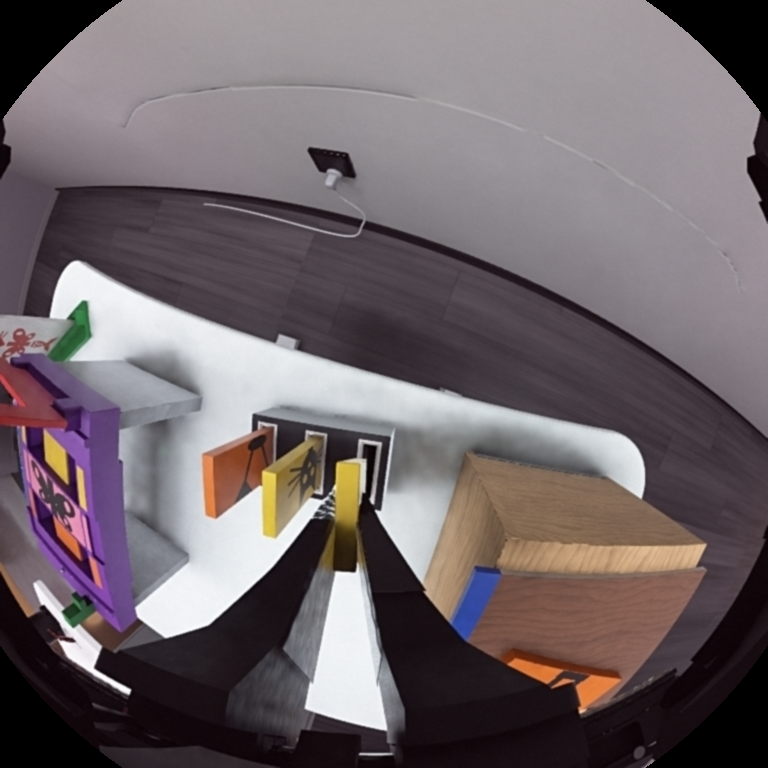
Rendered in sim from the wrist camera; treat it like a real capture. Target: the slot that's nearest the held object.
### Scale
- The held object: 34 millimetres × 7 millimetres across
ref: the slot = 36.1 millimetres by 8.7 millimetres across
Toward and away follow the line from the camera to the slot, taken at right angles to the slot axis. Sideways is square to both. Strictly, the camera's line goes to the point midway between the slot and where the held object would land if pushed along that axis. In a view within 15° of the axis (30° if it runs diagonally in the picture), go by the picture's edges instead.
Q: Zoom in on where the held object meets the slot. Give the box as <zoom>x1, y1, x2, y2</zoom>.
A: <zoom>200, 380, 490, 670</zoom>
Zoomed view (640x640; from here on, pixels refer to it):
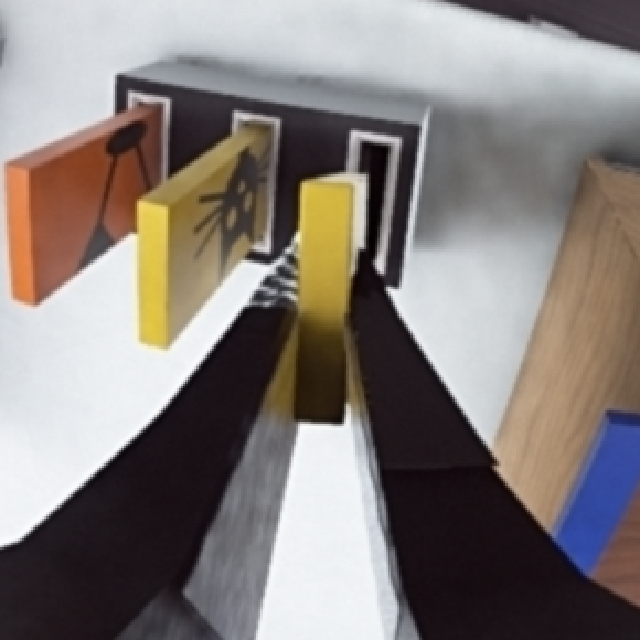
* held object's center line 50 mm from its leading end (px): [340, 264]
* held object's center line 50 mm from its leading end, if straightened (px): [305, 331]
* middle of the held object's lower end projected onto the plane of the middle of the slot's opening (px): [361, 217]

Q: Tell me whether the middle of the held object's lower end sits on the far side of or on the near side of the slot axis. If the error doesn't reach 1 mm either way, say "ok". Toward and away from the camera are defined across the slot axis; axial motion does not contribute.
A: far side

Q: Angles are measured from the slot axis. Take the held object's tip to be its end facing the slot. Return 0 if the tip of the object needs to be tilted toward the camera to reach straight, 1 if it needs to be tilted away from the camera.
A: 0

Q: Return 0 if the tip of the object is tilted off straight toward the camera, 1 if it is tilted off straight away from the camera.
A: 1
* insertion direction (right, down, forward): [0.11, -0.07, 0.99]

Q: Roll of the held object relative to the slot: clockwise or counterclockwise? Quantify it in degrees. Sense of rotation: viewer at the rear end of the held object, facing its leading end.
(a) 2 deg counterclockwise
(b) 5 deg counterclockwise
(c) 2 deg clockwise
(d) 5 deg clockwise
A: b

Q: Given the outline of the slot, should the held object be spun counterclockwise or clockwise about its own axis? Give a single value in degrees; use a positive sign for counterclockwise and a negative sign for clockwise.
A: -5
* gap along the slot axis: 15.5 mm
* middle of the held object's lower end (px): [351, 238]
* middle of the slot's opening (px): [367, 204]
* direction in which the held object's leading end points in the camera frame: [-0.03, 0.22, 0.98]
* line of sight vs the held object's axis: 6 deg
